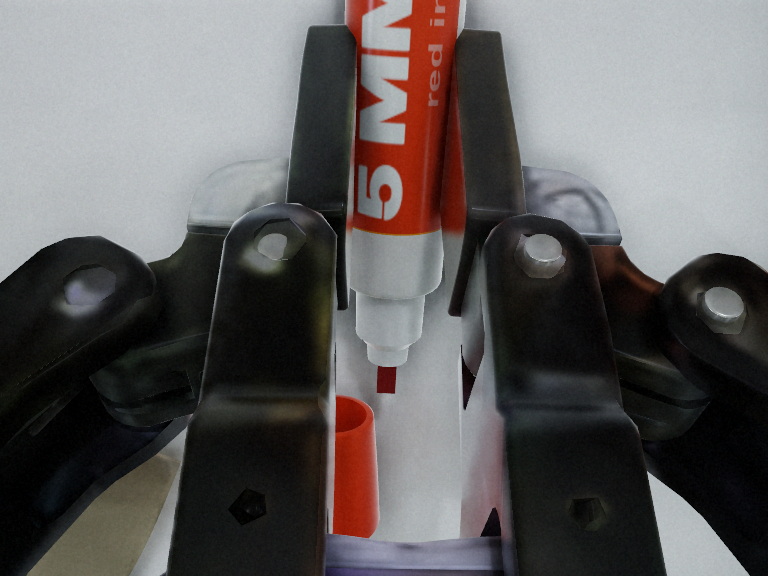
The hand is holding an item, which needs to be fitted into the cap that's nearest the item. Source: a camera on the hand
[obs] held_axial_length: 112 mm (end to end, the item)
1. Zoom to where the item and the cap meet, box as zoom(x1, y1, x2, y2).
zoom(200, 200, 520, 520)
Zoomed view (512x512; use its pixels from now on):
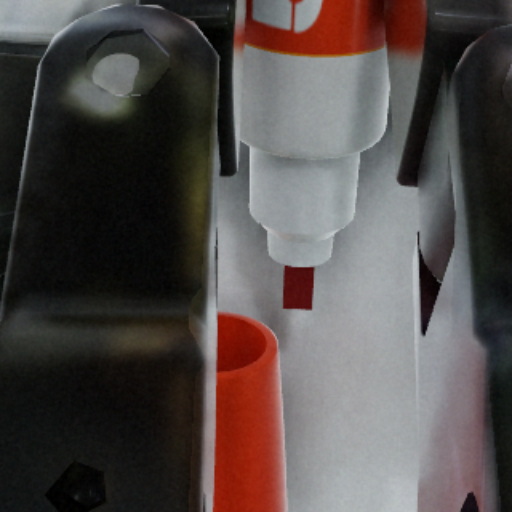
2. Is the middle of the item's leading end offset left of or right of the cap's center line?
Right
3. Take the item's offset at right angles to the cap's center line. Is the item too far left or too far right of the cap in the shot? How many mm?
Right, 9 mm
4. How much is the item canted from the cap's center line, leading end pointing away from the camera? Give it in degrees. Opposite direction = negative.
0
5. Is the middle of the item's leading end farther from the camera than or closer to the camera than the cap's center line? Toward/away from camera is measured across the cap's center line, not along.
Closer
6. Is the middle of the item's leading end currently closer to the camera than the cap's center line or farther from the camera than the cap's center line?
Closer
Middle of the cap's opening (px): x=213, y=342
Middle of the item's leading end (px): x=297, y=302
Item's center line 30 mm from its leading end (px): x=310, y=40
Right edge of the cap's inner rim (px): x=266, y=344
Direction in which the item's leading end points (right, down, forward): [-0.04, 0.92, 0.39]
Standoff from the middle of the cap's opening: 7 mm
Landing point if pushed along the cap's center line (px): x=295, y=356
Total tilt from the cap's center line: 1°
